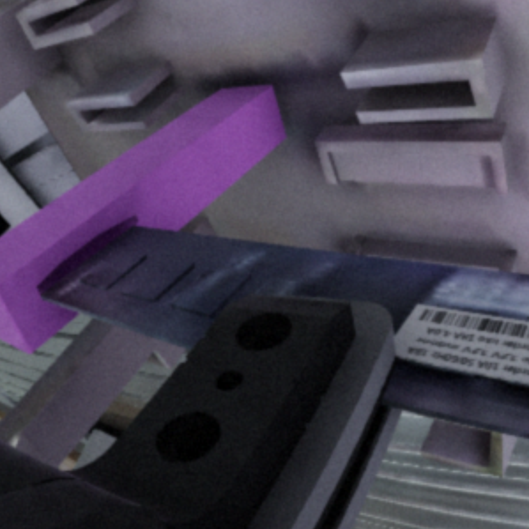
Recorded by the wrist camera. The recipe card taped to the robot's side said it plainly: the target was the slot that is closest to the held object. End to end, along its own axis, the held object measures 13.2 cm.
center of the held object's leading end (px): x=89, y=260
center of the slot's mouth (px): x=90, y=253
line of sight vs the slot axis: 38°
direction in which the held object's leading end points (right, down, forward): [-0.69, -0.06, 0.72]

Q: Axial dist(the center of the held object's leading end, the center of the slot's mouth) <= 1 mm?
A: yes
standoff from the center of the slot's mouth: 0.2 mm
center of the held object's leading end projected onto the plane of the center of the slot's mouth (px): x=89, y=260
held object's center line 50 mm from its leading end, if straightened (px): x=276, y=300

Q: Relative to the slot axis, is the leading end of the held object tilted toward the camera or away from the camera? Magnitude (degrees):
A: 0°
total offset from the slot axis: 1.7 mm
